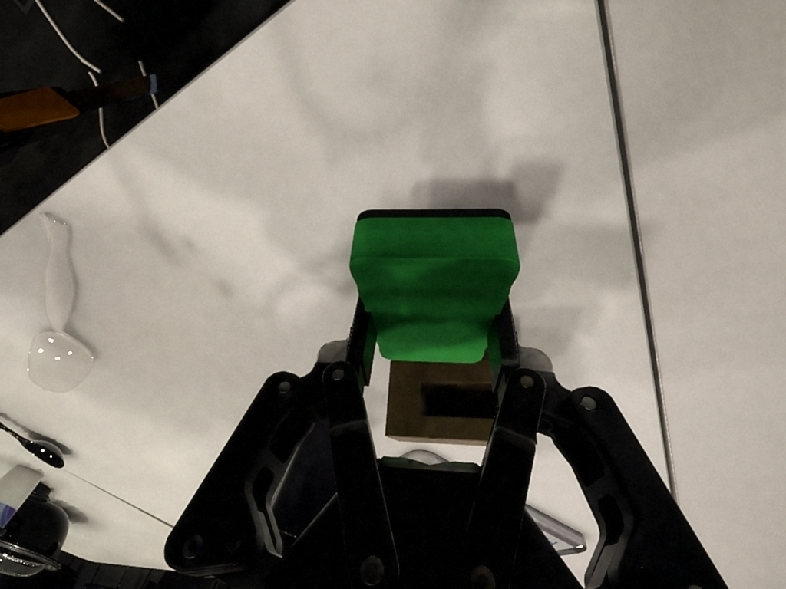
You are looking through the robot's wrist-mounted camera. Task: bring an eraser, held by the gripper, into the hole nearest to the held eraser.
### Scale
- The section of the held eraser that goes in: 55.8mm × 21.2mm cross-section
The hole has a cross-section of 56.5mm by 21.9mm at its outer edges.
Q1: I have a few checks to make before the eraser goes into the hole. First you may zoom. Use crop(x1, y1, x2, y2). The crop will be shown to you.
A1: crop(300, 190, 570, 460)
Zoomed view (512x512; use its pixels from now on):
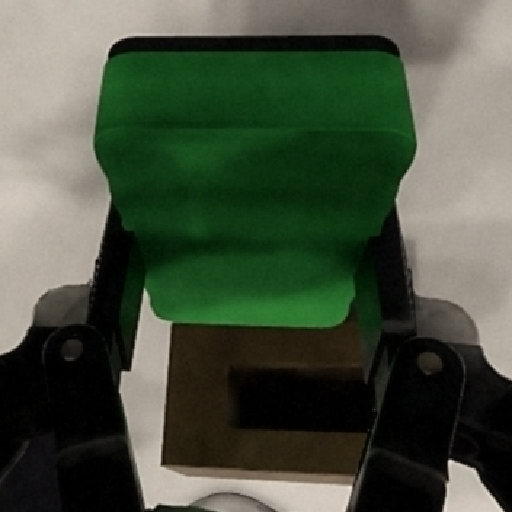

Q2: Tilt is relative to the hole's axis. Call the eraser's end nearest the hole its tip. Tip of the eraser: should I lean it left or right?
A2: Right.

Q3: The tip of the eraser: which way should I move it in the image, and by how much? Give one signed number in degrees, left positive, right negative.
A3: -9°

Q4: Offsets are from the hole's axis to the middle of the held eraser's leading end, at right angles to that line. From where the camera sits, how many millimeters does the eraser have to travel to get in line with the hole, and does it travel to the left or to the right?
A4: 14.9 mm, to the right

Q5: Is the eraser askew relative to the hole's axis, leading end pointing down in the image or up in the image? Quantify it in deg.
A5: Down, 1°

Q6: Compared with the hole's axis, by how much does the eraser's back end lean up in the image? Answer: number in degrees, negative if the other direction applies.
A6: 1

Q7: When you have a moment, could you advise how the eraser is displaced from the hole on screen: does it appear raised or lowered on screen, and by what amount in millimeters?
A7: Raised, 25.0 mm

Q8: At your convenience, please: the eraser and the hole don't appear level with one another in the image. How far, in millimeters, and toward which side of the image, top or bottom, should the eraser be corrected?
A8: Toward the bottom, 25.0 mm

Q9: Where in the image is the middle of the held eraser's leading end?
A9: (247,293)

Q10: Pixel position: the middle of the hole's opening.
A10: (312,396)

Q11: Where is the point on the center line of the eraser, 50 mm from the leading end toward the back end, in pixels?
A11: (249,219)

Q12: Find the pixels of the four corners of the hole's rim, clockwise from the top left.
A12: (228,361), (399,364), (405,434), (226,428)

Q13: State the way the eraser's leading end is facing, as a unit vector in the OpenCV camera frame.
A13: [0.09, 0.48, 0.87]

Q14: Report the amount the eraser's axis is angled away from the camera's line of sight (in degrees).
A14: 21°

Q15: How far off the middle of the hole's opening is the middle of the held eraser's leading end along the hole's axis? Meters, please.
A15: Hard to tell from nearly end-on: roughly 0.0220 to 0.0470 m. A side view would help.

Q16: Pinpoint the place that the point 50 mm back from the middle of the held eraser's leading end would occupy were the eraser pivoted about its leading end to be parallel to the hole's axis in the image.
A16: (216,225)

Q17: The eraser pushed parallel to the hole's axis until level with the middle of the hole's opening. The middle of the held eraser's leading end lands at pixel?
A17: (262,325)
